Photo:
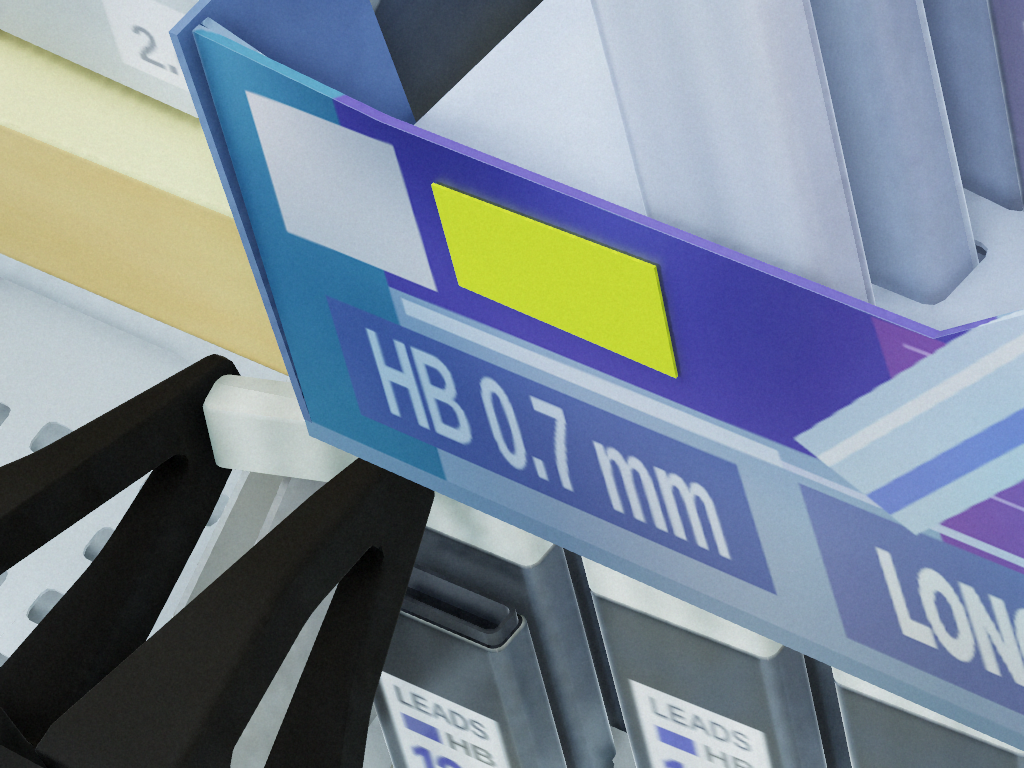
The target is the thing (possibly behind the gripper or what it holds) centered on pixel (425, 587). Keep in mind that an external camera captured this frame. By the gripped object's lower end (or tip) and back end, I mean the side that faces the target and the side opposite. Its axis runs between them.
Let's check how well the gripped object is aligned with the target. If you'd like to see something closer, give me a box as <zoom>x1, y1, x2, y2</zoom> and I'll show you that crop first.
<zoom>80, 200, 590, 710</zoom>
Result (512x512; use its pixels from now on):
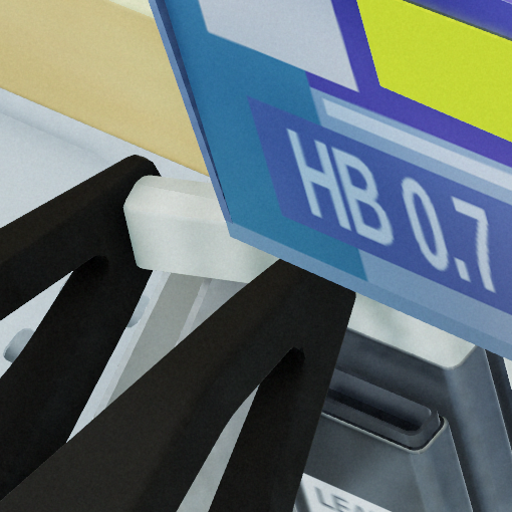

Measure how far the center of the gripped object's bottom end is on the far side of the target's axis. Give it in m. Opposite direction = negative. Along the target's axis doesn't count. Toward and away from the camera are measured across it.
0.0113

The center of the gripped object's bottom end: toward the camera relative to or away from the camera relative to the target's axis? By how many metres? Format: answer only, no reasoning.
0.0113 m away

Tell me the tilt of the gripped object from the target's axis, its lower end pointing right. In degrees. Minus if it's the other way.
-4

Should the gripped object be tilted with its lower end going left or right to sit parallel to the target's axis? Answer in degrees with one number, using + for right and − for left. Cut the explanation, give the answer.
4

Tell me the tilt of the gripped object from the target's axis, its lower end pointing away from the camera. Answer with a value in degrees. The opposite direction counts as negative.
-2

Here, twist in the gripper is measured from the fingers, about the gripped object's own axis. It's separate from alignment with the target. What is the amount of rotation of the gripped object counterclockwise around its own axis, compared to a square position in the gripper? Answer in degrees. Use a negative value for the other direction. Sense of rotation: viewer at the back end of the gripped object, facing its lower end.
20

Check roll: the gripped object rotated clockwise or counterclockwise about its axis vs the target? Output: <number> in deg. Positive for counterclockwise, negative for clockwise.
18

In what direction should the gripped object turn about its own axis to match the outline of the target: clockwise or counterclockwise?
Clockwise
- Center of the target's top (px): [346, 389]
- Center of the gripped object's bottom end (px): [243, 264]
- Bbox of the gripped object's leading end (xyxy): [132, 232, 355, 297]
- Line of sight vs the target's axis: 45 degrees
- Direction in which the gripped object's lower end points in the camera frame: [0.12, 0.75, 0.65]
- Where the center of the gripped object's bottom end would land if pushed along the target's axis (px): [271, 355]
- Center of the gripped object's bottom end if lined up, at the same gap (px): [320, 297]
